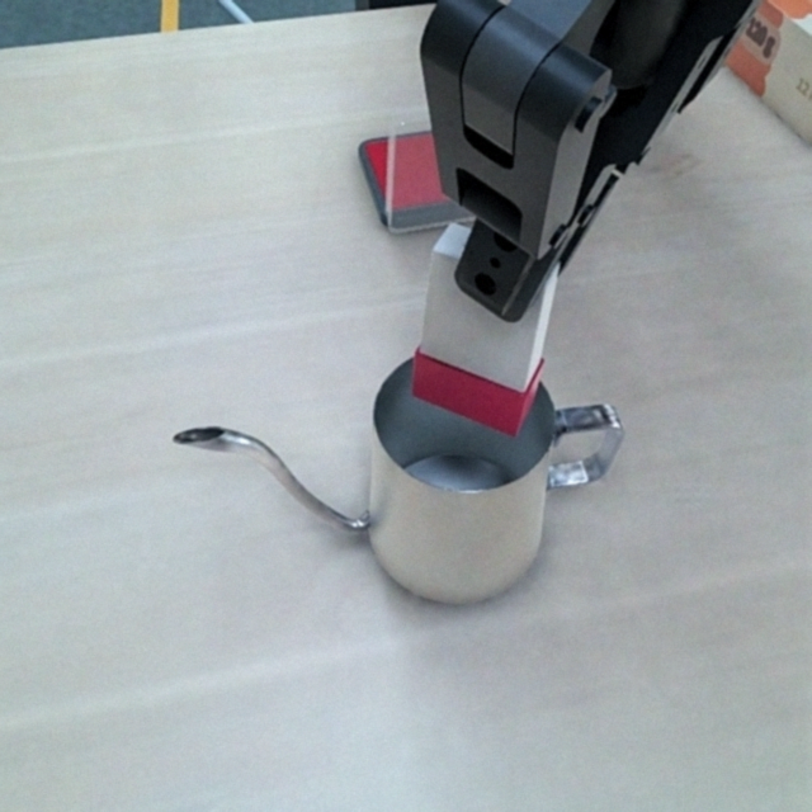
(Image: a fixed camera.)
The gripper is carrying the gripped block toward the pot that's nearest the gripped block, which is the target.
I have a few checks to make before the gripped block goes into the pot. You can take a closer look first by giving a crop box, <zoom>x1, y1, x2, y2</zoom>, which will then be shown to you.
<zoom>260, 210, 620, 570</zoom>
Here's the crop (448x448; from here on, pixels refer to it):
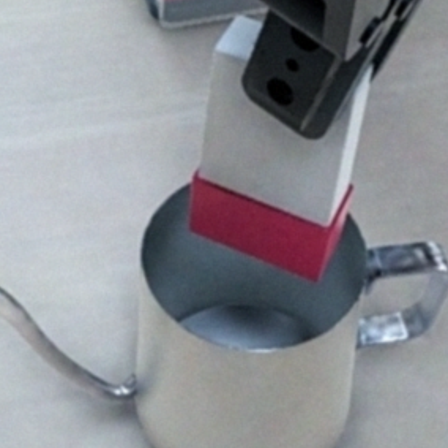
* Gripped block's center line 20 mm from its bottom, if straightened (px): (268, 185)
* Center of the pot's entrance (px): (253, 253)
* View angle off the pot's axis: 37 deg
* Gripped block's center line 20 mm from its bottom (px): (271, 186)
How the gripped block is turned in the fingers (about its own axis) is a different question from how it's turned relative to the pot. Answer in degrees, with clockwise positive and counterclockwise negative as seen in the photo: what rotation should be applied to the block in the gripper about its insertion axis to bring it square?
+9°
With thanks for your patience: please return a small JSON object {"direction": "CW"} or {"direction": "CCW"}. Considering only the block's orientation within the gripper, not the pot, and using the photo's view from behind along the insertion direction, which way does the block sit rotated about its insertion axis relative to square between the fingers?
{"direction": "CCW"}
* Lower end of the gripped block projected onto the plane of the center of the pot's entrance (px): (262, 245)
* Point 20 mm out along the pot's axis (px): (257, 207)
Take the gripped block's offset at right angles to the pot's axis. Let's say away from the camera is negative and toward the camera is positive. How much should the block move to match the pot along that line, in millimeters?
+3 mm
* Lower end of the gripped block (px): (264, 233)
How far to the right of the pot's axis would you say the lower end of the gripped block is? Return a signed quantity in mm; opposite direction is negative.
+2
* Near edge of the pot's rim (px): (244, 349)
